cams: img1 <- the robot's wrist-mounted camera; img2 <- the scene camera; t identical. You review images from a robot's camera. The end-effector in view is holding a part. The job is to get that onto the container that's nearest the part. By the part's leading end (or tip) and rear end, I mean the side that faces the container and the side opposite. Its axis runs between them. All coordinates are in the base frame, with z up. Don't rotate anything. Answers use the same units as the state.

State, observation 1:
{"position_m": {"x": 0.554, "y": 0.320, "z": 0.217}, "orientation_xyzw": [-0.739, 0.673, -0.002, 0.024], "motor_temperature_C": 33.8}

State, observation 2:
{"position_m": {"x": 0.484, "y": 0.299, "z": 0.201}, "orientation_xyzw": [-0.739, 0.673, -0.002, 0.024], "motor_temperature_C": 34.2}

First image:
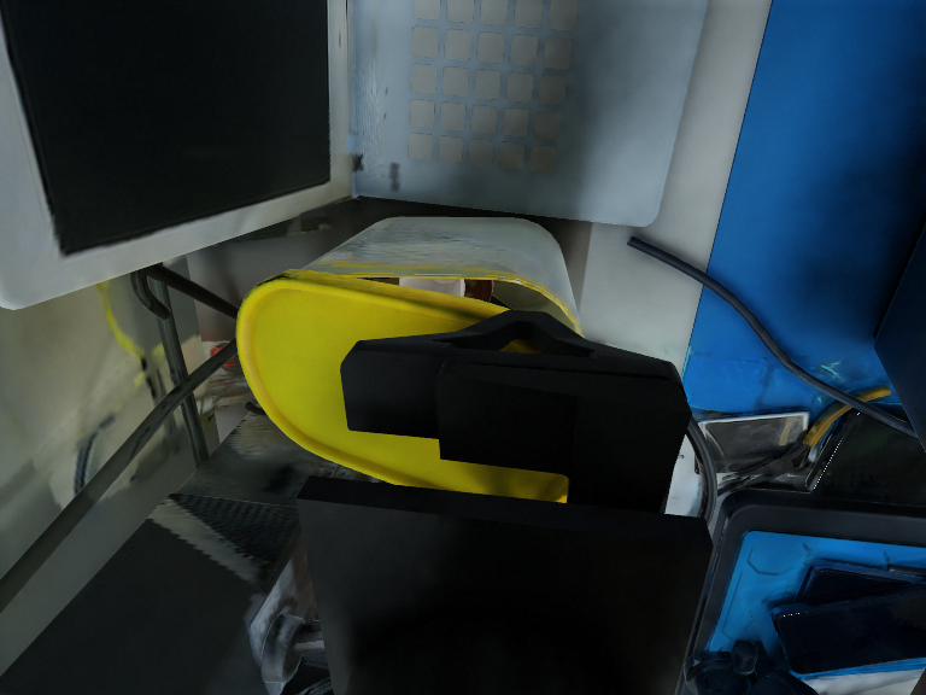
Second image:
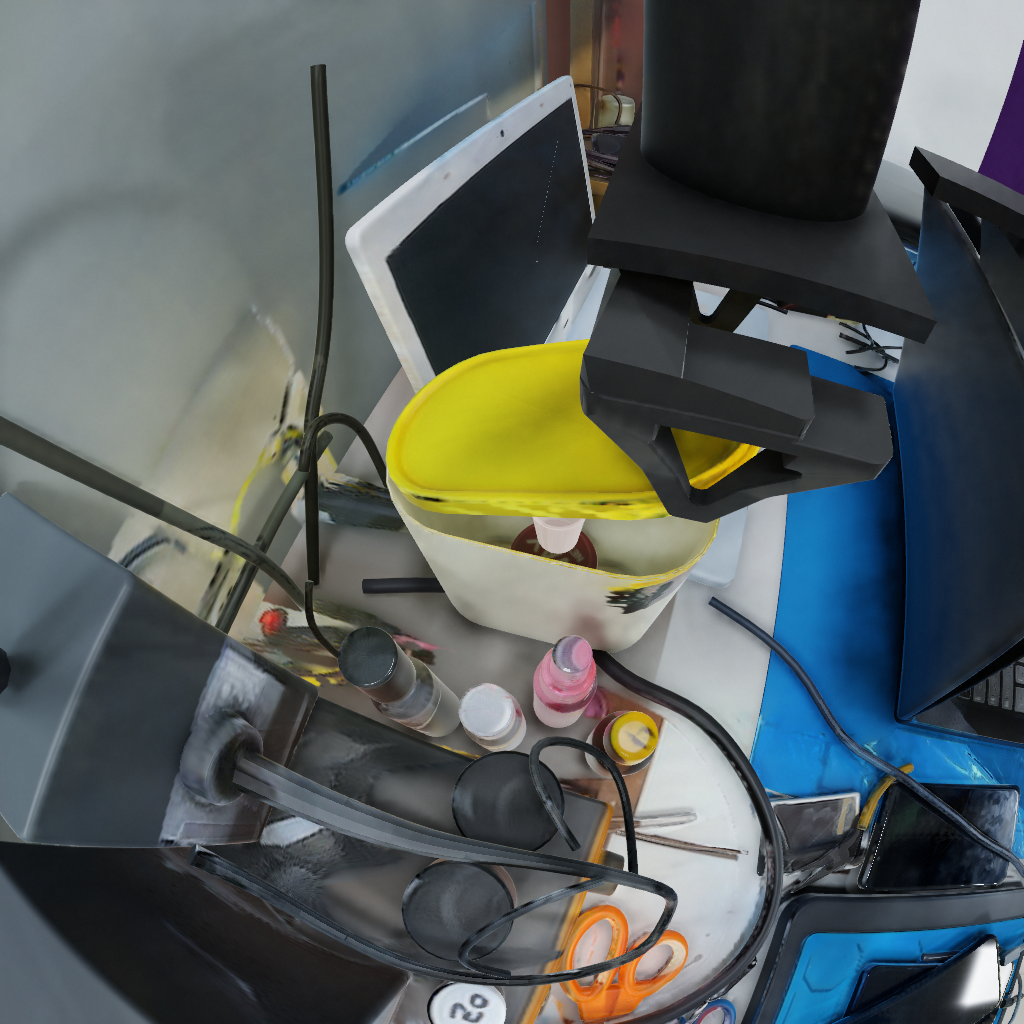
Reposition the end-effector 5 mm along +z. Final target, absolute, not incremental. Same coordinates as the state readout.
{"x": 0.484, "y": 0.299, "z": 0.206}
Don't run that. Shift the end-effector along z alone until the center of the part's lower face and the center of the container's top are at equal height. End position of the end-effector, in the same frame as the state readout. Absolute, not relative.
{"x": 0.484, "y": 0.299, "z": 0.169}
